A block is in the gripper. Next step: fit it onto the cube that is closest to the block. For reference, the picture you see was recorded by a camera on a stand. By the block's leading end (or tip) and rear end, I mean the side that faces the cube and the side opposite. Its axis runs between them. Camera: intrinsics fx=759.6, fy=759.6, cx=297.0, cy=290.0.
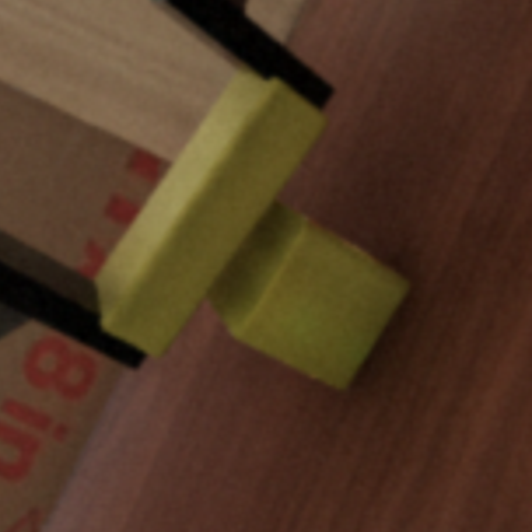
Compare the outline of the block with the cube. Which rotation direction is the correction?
Counterclockwise
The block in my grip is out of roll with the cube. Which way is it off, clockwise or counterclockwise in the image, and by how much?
Clockwise, by 4°.
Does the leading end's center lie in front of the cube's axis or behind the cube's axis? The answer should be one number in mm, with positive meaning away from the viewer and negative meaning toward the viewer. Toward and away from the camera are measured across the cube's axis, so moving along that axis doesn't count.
2.6
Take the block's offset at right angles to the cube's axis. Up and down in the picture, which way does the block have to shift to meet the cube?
Down
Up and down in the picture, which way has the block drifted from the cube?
Up
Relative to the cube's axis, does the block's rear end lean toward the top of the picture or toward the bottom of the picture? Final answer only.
up
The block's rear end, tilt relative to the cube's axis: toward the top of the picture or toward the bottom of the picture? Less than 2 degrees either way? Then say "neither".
up
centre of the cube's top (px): [250, 261]
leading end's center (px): [230, 225]
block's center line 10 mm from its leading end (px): [193, 200]
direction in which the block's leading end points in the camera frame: [0.75, 0.49, 0.44]
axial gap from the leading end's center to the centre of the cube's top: 7.2 mm
